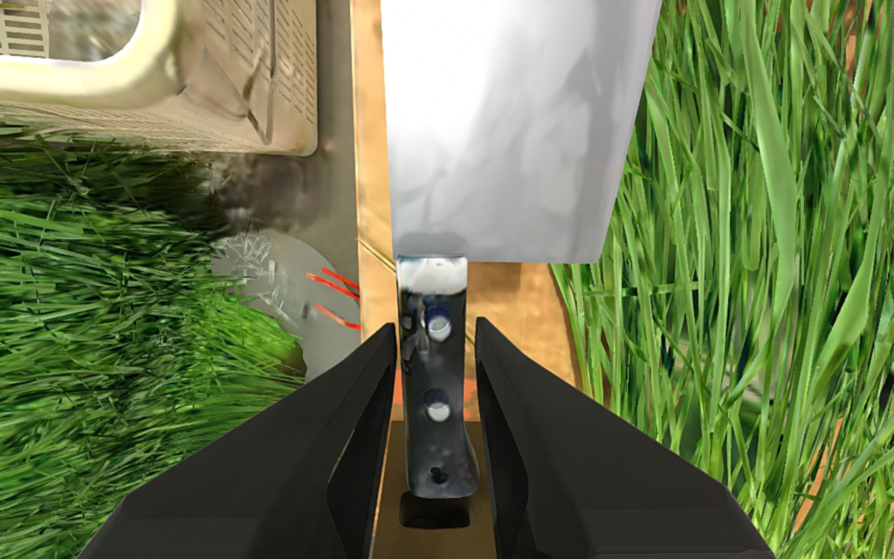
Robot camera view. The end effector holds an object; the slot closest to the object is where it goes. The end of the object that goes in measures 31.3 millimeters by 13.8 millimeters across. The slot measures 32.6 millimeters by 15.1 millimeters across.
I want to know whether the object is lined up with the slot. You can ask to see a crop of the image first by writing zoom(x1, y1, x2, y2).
zoom(320, 249, 630, 559)
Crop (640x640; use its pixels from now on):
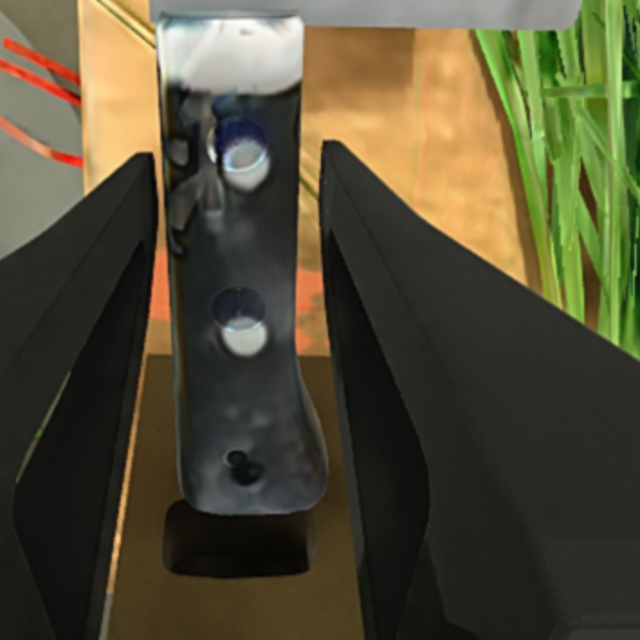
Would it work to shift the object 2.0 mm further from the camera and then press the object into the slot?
Not yet. That move goes the wrong way. Tilt the object's rear end 3 degrees to the left and 12 degrees nearer to the camera, pivoting on its leading end. Shift the object 2.0 mm nearer to the camera. Then push it straight in.
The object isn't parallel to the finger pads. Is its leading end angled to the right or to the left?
Left
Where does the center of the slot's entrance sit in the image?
[239, 536]
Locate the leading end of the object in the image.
[242, 497]
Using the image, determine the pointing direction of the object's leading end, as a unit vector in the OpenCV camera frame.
[-0.10, 0.94, 0.33]
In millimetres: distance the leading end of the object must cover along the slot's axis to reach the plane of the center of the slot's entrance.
12.3 mm
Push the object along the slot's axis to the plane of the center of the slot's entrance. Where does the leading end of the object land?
[241, 525]
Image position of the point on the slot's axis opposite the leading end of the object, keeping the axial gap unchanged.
[241, 507]
